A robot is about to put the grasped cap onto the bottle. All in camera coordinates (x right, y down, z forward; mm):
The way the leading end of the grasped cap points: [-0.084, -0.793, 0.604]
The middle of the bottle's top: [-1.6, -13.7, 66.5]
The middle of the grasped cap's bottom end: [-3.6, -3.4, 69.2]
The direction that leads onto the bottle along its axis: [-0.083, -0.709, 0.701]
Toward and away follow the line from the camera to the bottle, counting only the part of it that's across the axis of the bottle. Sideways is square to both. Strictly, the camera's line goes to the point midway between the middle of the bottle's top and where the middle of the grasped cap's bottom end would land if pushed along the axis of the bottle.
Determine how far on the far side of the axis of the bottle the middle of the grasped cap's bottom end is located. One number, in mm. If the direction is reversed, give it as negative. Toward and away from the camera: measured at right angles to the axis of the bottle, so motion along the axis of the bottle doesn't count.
9.0
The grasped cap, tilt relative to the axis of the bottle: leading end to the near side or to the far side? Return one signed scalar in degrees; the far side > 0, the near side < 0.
-7
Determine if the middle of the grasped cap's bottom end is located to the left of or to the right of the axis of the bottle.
Left
